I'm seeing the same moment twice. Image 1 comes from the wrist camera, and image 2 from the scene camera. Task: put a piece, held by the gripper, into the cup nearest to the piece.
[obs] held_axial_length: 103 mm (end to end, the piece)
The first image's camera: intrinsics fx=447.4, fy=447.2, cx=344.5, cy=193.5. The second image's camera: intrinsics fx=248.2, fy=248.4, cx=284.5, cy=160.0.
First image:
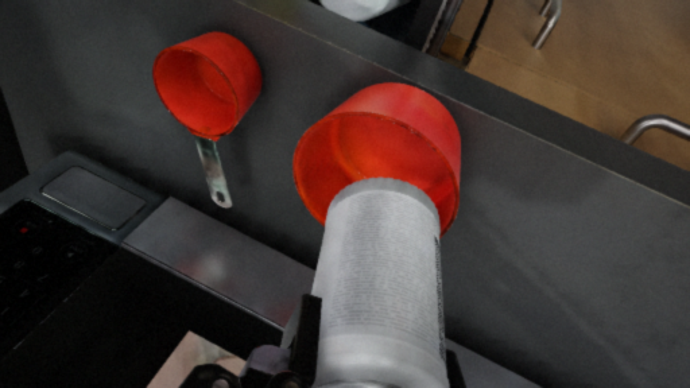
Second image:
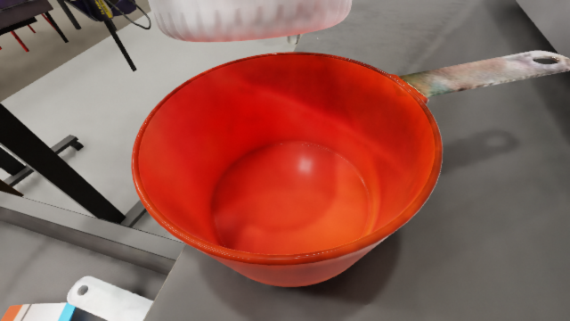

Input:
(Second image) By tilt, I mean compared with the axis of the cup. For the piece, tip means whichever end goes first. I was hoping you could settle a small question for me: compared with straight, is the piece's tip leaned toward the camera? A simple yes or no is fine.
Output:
Yes
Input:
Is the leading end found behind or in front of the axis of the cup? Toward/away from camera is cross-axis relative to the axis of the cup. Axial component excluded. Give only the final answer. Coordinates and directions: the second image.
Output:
behind
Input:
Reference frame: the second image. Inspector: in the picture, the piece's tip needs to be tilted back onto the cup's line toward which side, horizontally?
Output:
Right
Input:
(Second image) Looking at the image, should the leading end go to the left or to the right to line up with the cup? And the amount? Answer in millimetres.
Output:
right, 4.3 mm
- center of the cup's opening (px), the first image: [370, 190]
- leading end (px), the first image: [383, 216]
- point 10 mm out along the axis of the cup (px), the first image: [364, 202]
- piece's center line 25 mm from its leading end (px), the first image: [379, 255]
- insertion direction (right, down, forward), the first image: [0.36, -0.60, 0.71]
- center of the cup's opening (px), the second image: [282, 118]
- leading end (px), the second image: [256, 27]
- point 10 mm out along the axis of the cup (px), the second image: [280, 92]
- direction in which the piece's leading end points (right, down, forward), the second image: [0.07, 0.82, 0.57]
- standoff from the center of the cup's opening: 23.3 mm
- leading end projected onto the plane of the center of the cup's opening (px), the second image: [267, 95]
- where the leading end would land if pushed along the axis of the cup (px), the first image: [396, 187]
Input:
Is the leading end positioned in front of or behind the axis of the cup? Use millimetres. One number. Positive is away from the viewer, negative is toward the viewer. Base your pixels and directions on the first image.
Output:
-9.5
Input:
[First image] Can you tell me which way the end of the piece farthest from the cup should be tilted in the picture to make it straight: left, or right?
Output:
Left
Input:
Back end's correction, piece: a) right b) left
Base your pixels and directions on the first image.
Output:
b
